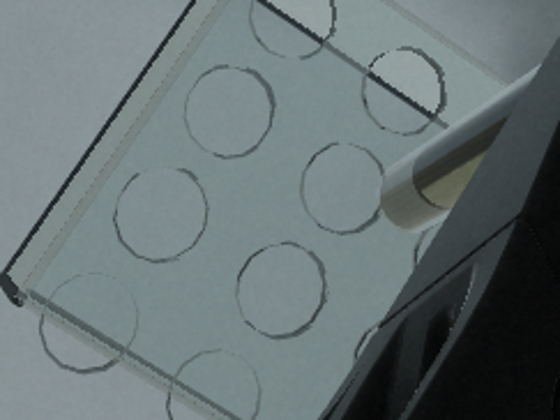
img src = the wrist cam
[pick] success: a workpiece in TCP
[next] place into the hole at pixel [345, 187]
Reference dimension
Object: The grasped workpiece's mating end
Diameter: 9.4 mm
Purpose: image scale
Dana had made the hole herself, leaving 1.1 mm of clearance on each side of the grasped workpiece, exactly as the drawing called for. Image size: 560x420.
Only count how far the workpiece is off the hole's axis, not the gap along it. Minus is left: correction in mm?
-7 mm
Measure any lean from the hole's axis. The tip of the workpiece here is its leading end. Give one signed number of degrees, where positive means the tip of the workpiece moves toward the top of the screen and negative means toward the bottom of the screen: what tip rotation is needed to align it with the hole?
12.6
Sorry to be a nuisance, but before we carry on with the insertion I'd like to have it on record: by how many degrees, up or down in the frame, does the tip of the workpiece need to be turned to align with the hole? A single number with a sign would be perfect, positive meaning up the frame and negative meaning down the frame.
+12.6°
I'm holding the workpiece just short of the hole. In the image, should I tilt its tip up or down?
Up
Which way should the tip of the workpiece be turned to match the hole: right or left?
Right
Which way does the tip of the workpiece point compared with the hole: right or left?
Left
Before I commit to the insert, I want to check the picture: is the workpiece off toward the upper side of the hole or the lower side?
It's off toward the lower side in the picture.
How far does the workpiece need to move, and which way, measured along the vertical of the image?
1 mm toward the top
